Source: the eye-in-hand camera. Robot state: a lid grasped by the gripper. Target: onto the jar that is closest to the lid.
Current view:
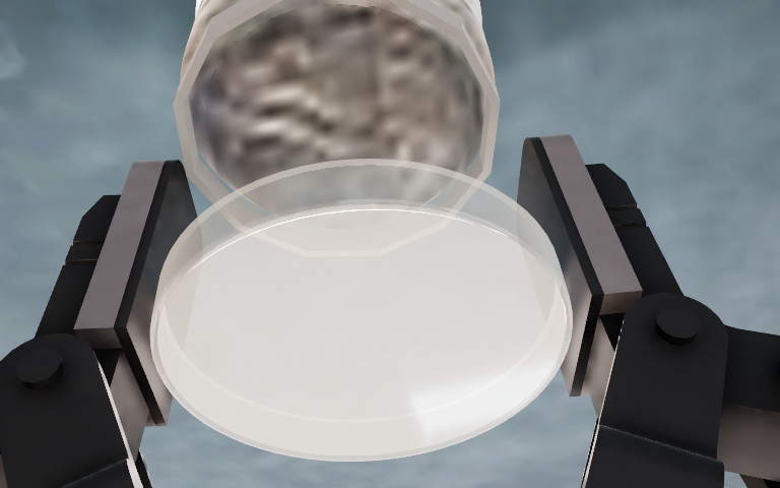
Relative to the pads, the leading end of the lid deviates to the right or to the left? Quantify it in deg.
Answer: 0°
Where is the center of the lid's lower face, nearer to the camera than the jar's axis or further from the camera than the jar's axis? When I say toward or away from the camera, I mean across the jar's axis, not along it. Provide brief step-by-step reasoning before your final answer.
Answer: Leading end at (362, 314), jar at (339, 139)
Gap along the axis ≈ 26.0 mm
Pushed straight on, it lands at (360, 204)
Its miss has a component of 65.1 px further from the camera
Scale that way ≈ 4.87 px/mm
Offset = 65.1 / 4.87 = 13.4 mm
Answer: Further
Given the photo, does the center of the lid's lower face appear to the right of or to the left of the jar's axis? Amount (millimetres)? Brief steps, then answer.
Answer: Leading end at (362, 314), jar at (339, 139)
Gap along the axis ≈ 26.0 mm
Pushed straight on, it lands at (360, 204)
Its miss has a component of 20.5 px to the right
Scale that way ≈ 6.0 px/mm
Offset = 20.5 / 6.0 = 3.4 mm
Answer: 3.4 mm right
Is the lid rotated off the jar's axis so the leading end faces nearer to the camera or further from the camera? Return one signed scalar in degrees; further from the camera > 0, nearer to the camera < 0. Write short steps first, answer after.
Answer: If it were straight, the lid would be seen about 47° from end-on
It's seen about 50° from end-on
Its rear end leans 50 - 47 = 3° further from the camera, so its leading end points nearer to the camera
Answer: -3
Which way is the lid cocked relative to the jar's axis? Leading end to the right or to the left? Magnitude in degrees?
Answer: 1° left
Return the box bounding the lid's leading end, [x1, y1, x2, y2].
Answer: [158, 158, 561, 422]
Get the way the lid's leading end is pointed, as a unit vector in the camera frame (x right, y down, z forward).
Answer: [-0.06, -0.71, 0.70]
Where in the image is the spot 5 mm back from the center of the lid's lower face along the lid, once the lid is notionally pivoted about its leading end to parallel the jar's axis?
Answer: (363, 340)
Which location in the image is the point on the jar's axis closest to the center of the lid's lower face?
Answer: (338, 246)
